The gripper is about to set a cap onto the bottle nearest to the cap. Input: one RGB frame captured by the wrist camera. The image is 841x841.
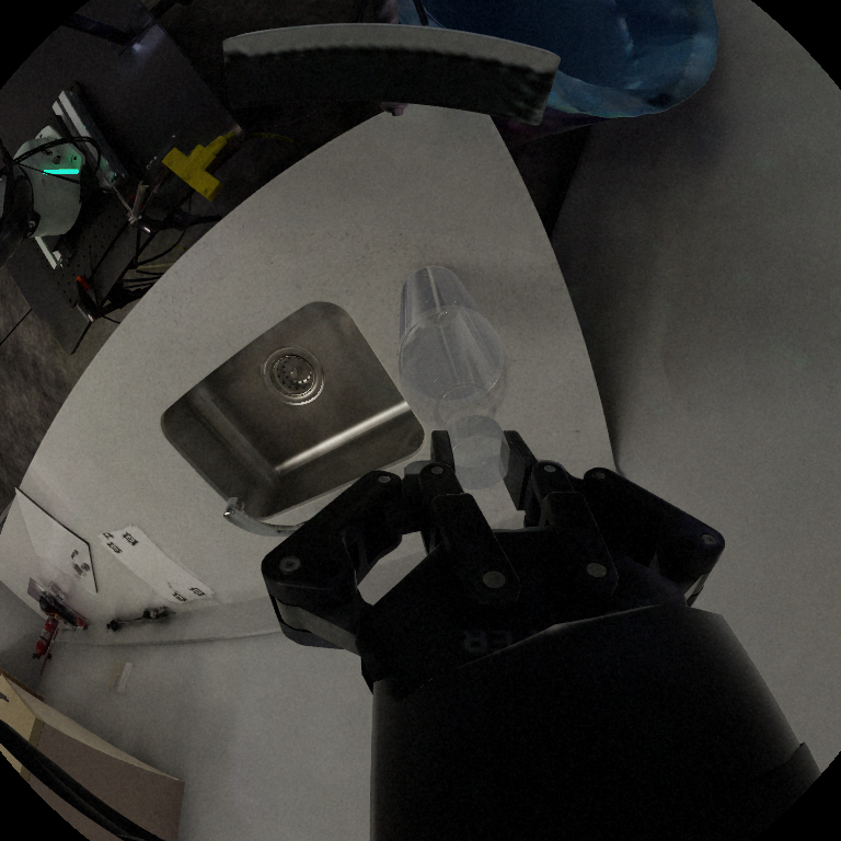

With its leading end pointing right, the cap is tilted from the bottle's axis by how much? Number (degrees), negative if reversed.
+0.4
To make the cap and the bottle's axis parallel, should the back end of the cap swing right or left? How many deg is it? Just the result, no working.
0.4° right
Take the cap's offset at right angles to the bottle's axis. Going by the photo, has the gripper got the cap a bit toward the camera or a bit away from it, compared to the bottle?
A bit away from the camera, 3.5 mm.
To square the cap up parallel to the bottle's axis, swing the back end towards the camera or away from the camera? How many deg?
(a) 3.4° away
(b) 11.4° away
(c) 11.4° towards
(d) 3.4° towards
a
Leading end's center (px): (473, 442)
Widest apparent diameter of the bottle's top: 64 px
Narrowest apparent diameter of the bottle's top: 54 px
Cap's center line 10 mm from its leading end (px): (476, 454)
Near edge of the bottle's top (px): (458, 384)
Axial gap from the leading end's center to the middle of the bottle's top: 21.9 mm
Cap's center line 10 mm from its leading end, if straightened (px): (476, 455)
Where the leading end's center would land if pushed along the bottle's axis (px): (467, 417)
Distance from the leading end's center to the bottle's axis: 3.5 mm
